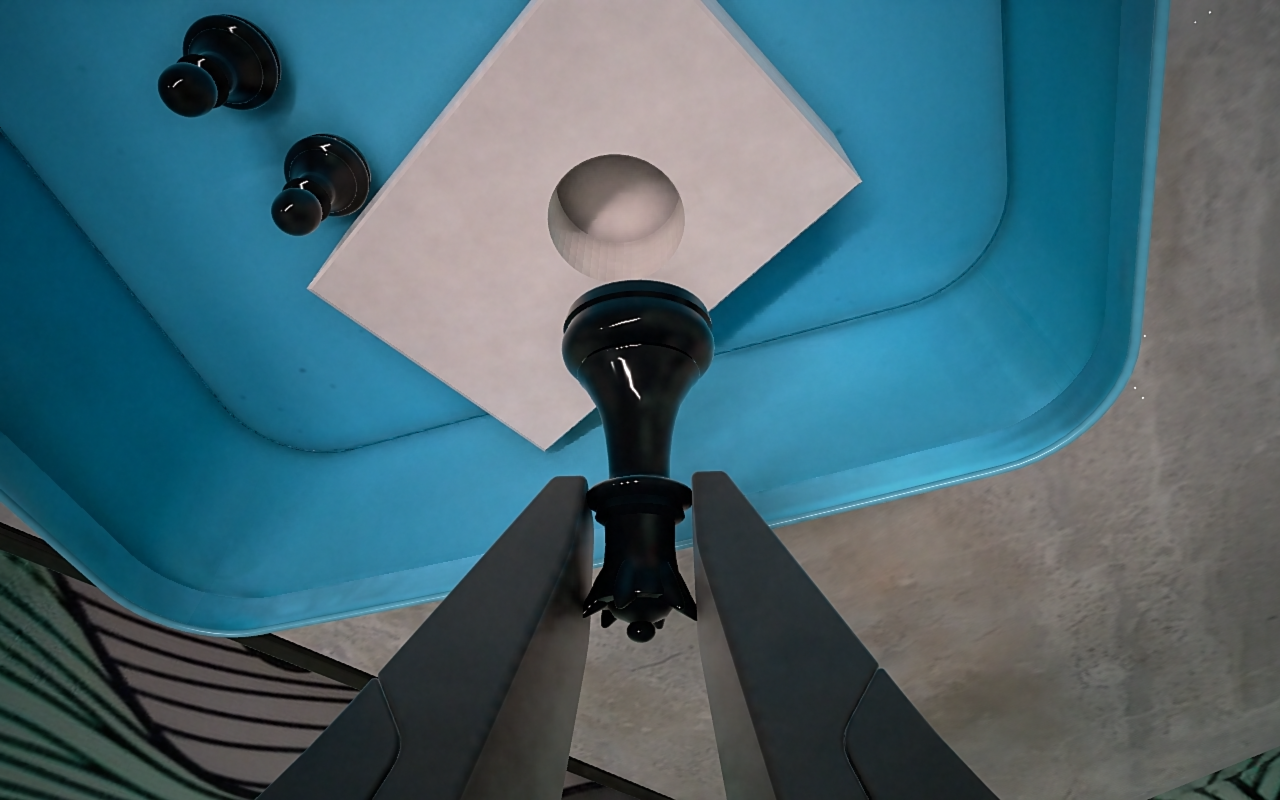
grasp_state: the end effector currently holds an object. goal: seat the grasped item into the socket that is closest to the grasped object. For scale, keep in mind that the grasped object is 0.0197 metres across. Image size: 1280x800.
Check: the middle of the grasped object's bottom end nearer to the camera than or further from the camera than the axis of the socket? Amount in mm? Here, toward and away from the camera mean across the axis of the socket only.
2.9 mm nearer
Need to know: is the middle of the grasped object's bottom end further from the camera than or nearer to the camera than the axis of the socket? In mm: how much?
2.9 mm nearer
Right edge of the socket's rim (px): (684, 224)
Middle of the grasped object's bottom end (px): (637, 319)
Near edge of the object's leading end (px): (641, 276)
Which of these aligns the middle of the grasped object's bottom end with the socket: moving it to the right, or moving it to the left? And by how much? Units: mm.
3.7 mm left
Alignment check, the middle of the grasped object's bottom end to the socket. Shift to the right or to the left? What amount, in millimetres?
3.7 mm left
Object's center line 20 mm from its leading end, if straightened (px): (637, 412)
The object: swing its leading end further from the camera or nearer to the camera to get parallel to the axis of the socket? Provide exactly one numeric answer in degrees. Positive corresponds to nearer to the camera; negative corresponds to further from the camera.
-27
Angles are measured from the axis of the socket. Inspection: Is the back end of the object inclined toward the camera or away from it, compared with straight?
The back end is inclined 27° away from the camera.
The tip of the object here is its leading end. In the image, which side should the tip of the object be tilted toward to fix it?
Right
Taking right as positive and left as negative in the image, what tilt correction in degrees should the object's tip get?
2°
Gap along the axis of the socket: 36.9 mm
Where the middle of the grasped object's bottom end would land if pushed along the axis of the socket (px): (638, 206)
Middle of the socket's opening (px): (616, 221)
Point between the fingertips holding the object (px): (647, 492)
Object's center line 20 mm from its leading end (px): (639, 460)
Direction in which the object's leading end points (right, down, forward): [-0.01, -0.90, 0.44]
